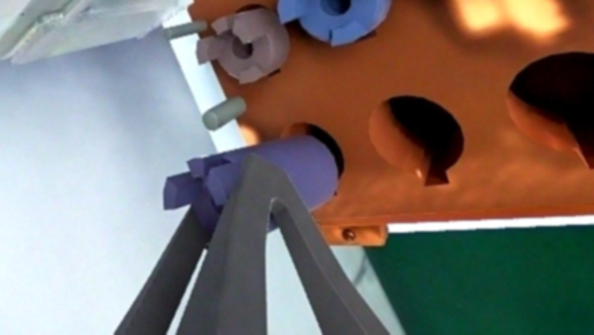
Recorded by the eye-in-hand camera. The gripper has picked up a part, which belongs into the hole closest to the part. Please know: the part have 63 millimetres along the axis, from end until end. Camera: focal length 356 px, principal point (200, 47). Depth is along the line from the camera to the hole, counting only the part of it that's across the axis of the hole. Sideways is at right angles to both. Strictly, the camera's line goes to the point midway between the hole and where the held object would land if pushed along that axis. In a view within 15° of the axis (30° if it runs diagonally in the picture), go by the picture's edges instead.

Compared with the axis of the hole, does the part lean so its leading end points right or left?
right
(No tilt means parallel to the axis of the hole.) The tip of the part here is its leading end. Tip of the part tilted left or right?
Right
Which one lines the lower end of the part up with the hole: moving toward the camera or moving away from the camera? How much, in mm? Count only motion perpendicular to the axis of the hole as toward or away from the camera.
toward, 0.4 mm
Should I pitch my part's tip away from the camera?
No.
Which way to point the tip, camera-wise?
Toward the camera.
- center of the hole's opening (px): (311, 159)
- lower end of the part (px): (305, 168)
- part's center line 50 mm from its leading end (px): (223, 198)
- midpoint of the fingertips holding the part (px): (237, 182)
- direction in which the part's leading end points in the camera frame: [0.72, 0.04, 0.69]
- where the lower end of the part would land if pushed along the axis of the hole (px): (312, 160)
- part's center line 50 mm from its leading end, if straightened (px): (241, 243)
